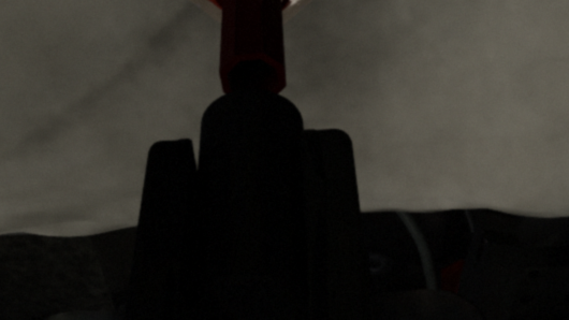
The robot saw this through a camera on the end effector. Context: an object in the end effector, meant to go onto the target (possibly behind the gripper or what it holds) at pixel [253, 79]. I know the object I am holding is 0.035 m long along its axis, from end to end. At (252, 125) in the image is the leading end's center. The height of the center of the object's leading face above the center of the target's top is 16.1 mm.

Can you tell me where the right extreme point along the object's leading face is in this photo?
(303, 125)
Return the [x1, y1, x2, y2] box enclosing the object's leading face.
[201, 87, 302, 160]
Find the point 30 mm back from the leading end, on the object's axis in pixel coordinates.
(252, 282)
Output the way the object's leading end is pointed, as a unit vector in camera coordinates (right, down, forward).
[0.01, -0.70, 0.71]
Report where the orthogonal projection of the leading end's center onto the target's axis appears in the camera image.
(253, 141)
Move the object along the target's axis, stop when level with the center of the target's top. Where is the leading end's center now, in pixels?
(251, 64)
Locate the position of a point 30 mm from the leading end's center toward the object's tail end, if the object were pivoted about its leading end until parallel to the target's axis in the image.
(252, 280)
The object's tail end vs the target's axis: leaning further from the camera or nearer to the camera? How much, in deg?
Further, 1°
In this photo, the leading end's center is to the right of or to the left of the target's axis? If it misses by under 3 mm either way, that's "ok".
ok
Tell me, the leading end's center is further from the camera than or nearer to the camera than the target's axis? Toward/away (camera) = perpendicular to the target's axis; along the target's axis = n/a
Nearer
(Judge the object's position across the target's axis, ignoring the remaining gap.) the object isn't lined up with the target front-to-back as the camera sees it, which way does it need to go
back, away from the camera
